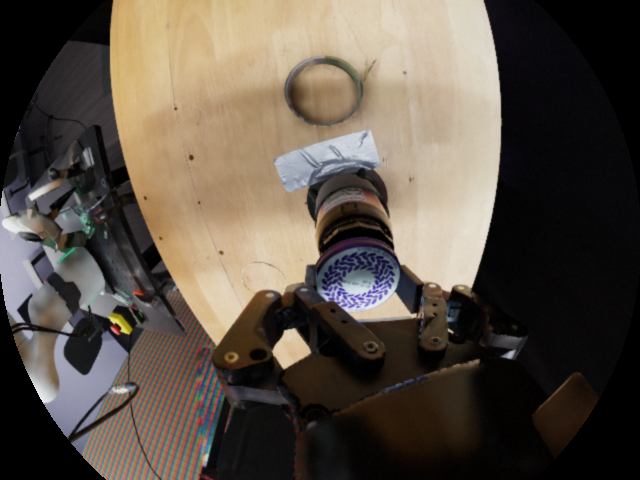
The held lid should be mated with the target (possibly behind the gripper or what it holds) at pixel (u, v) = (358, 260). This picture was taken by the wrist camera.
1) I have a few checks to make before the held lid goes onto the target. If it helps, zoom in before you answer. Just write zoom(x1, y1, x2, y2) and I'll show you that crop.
zoom(290, 180, 420, 310)
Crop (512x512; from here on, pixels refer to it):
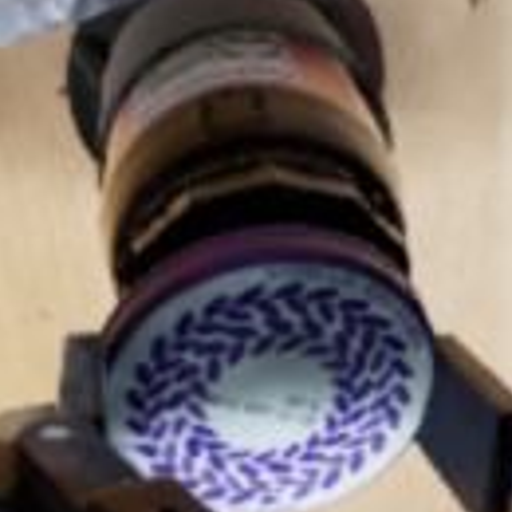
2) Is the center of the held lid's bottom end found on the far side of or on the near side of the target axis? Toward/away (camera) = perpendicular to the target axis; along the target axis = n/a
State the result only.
Far side
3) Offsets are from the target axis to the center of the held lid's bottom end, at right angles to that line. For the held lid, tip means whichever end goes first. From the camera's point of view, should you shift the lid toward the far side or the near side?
The near side
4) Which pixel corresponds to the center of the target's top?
(268, 316)
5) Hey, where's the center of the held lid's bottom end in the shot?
(264, 375)
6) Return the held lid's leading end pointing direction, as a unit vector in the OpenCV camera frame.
[-0.02, -0.49, 0.87]
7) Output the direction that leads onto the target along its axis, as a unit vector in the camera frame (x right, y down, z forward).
[0.05, -0.50, 0.86]
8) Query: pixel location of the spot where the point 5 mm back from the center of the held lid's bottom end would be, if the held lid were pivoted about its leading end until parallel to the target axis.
(266, 392)
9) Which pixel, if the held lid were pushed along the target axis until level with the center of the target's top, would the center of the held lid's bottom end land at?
(259, 341)
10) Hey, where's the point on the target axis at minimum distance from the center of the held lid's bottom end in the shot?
(274, 349)
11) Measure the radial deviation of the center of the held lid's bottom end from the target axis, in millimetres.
6.4
